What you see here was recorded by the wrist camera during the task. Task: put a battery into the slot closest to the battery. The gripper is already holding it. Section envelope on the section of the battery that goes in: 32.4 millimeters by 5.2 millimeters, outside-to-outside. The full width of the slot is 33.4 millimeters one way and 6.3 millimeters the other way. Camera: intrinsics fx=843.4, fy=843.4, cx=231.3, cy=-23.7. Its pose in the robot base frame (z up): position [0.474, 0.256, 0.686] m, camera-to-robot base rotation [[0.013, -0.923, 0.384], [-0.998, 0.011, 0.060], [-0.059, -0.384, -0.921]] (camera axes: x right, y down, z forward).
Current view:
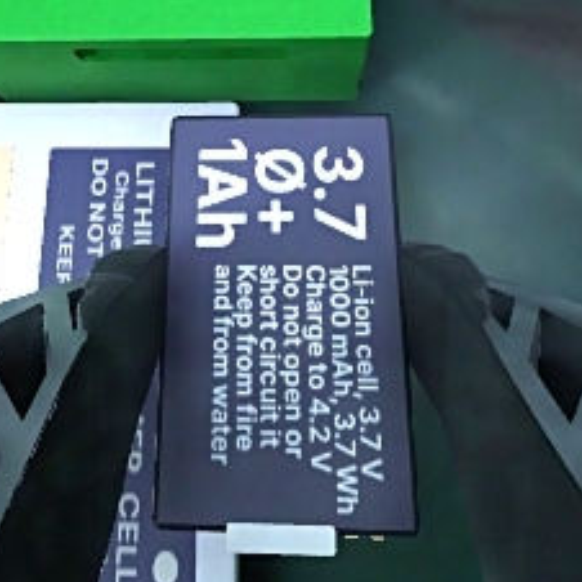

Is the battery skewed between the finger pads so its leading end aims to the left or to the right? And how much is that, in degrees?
0 degrees
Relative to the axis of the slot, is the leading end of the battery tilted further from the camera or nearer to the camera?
Further
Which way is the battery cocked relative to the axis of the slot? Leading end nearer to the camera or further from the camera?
Further
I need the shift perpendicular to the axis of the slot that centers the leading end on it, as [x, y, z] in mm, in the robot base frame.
[0.0, 15.6, -2.8]
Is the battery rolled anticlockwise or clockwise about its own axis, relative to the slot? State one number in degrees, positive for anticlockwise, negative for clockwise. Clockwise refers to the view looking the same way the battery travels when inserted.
1
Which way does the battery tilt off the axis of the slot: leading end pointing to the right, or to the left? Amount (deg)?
0 degrees
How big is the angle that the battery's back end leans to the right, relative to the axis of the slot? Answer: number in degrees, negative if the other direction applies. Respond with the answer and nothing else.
0
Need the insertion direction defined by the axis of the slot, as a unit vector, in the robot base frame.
[1.00, 0.00, 0.00]
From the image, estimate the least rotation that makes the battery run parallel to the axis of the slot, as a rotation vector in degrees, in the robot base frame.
[0, -3, 0]
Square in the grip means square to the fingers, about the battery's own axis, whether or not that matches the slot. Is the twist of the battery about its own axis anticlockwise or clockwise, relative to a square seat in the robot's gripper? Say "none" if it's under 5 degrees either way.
none
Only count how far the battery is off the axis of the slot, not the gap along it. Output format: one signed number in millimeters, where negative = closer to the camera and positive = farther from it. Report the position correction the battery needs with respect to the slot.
3.8
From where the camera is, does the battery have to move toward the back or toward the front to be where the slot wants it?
back
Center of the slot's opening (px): (180, 54)
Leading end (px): (280, 117)
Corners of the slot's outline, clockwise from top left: (70, 49), (286, 46), (287, 58), (80, 61)
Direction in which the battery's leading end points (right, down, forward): [0.01, -0.90, 0.44]
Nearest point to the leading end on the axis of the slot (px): (177, 121)
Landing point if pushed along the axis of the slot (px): (279, 48)
